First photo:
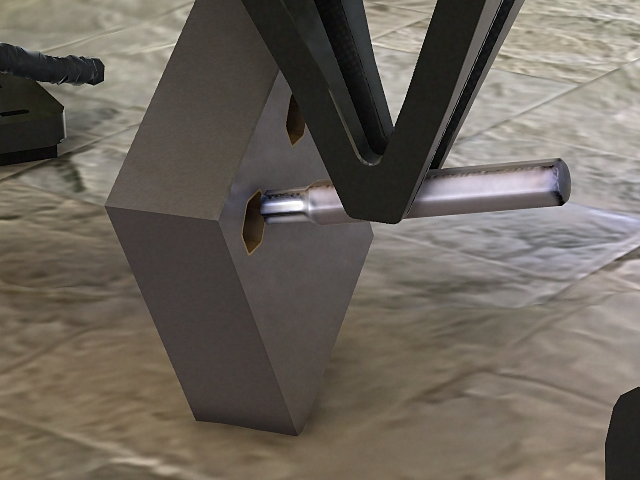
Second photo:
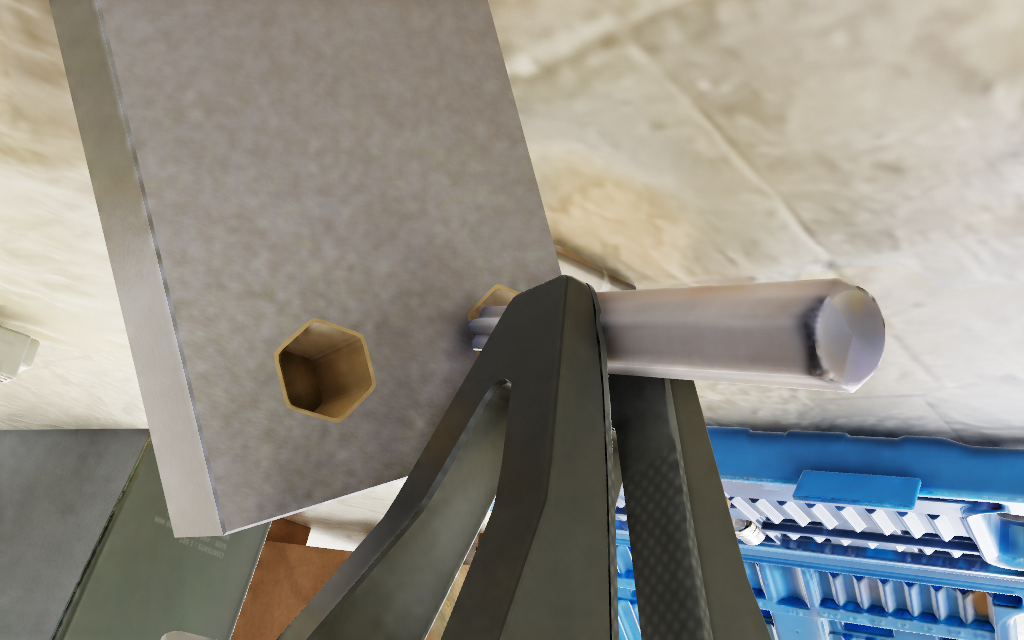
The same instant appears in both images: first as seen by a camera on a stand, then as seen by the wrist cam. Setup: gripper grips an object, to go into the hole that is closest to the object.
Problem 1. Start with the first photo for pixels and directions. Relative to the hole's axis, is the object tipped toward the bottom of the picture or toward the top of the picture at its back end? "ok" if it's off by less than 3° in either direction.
up

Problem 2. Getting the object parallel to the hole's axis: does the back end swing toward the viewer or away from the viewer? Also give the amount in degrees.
away, 5°

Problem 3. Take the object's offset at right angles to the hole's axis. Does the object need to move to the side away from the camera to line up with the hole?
No

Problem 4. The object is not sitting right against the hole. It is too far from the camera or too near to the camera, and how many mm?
Too far from the camera, by 3.1 mm.

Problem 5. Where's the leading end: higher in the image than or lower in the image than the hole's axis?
higher

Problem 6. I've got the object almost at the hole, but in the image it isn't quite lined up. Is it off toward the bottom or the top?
top

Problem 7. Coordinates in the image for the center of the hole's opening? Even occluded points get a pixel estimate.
(254, 222)

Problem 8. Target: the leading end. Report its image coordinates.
(265, 207)

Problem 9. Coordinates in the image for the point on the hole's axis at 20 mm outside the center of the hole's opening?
(334, 232)

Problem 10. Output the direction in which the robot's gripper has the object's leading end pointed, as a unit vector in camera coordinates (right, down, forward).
[-0.91, 0.07, 0.41]

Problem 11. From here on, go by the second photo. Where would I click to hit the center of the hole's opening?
(509, 329)

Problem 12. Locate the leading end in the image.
(487, 331)

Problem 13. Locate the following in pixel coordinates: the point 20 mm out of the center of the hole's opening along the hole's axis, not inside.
(580, 304)

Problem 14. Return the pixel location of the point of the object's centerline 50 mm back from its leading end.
(684, 333)

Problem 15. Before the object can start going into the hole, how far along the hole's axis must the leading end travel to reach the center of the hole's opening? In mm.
1.0 mm

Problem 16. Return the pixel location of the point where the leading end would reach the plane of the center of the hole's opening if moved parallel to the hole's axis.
(484, 332)

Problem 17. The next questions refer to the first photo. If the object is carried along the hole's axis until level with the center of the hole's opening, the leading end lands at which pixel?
(261, 207)
